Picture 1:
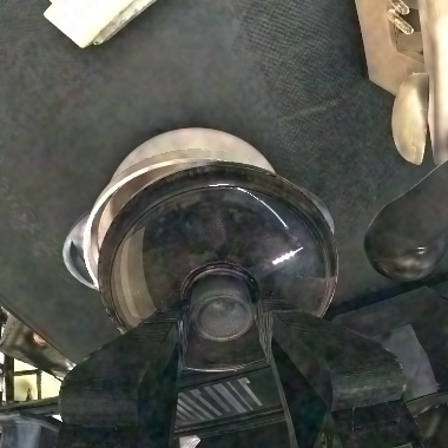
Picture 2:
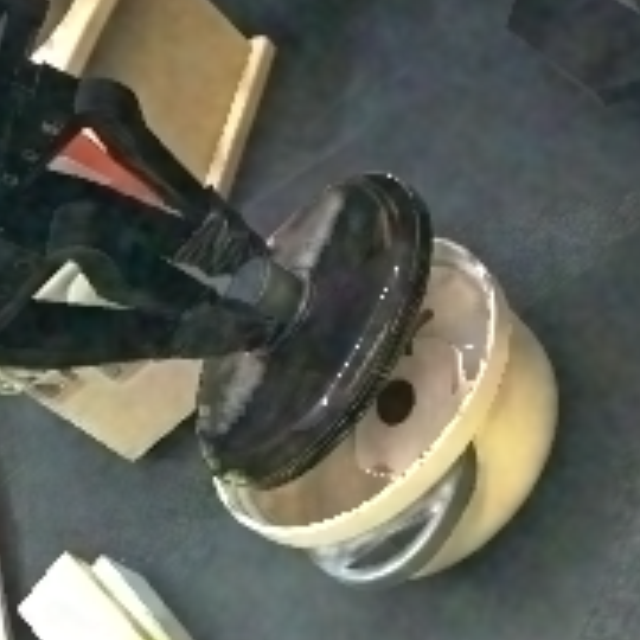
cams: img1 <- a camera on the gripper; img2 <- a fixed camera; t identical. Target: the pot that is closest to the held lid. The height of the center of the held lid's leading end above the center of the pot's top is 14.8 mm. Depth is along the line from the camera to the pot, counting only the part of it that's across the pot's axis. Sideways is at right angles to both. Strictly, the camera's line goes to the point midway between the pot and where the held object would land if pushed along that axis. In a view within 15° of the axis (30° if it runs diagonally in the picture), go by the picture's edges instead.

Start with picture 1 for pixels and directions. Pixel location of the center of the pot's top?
(195, 262)

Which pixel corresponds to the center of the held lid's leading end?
(219, 280)

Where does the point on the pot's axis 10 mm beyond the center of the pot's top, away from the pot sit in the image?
(196, 276)

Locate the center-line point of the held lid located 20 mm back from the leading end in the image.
(221, 305)

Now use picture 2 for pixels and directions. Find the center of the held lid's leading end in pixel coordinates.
(318, 328)

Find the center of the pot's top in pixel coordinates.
(349, 373)

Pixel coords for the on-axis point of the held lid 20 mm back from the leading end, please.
(268, 303)

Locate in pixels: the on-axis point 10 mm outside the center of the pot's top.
(331, 358)

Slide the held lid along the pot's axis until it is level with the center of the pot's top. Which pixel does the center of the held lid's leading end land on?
(346, 351)

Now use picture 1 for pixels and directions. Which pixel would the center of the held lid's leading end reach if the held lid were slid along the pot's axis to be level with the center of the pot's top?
(217, 259)

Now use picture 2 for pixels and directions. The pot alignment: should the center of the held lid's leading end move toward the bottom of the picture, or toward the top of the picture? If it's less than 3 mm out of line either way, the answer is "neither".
down

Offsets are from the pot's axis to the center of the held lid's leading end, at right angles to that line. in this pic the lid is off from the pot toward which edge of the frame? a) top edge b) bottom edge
a

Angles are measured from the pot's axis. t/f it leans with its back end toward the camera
false

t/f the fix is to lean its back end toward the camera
true

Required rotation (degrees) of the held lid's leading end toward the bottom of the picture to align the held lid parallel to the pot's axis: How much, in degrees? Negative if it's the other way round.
12

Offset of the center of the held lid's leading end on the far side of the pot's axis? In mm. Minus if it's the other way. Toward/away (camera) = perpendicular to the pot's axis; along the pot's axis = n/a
10

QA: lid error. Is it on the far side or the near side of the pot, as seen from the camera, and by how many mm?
Far side, 10 mm
